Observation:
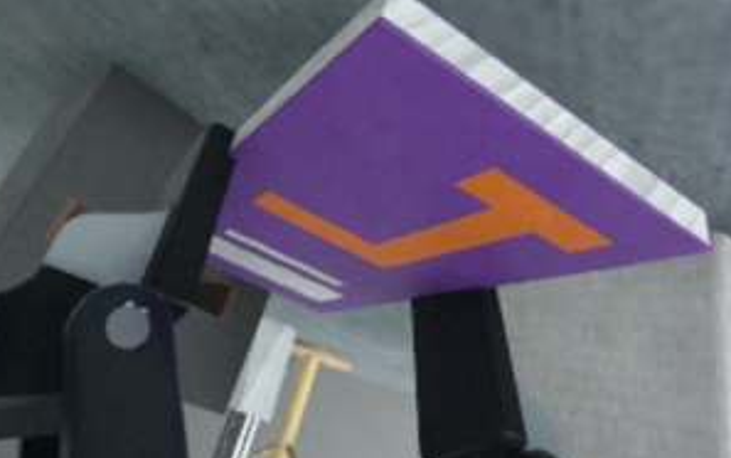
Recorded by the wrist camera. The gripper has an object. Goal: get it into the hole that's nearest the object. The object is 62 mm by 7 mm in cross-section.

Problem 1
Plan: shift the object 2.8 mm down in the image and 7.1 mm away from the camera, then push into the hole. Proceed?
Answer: No. That move goes the wrong way. Swing the object's rear end 10.2° down in the image and 13.3° away from the camera, pivoting on its leading end. Move the object 2.8 mm down in the image and 7.1 mm towards the camera. Then guide it straight in.
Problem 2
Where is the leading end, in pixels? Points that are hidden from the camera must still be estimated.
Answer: (241, 265)
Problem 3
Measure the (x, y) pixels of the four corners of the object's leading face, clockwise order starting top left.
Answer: (151, 211), (328, 293), (322, 314), (140, 233)
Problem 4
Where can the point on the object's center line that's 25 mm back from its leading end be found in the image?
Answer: (278, 251)
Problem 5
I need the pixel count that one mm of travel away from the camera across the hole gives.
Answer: 2.7
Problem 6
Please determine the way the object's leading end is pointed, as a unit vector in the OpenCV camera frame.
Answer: [-0.51, 0.36, 0.78]
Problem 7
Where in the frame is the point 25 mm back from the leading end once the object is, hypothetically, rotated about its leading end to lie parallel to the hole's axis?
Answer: (295, 270)
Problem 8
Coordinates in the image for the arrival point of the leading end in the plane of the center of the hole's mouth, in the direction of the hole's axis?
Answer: (173, 259)
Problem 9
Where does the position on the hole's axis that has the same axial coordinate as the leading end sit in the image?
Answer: (220, 273)
